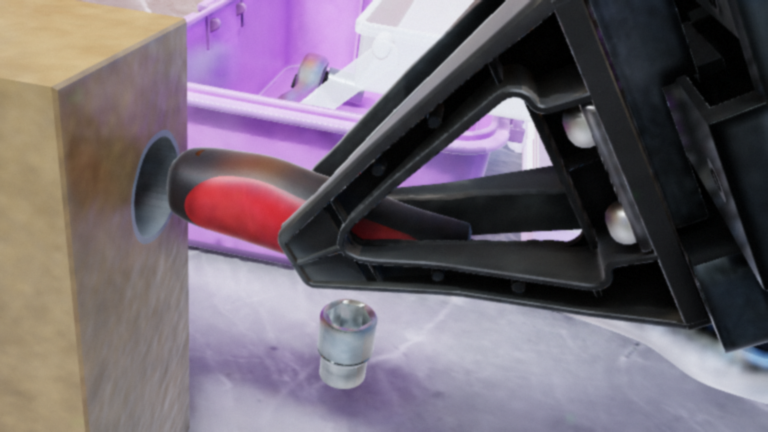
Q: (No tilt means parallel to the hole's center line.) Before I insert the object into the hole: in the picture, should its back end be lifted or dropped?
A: Lifted

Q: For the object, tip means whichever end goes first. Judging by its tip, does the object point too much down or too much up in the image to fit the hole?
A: up

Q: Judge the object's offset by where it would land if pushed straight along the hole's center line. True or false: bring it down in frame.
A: True

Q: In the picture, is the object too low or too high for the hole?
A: It's too high in the picture.

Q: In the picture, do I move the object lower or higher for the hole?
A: Move it lower in the picture.

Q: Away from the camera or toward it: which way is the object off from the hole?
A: away

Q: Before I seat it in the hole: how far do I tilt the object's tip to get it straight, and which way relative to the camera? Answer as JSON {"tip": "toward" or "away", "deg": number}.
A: {"tip": "away", "deg": 3}

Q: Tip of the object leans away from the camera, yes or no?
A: No

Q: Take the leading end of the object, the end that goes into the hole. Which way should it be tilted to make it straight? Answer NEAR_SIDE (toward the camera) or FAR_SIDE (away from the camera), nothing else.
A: FAR_SIDE
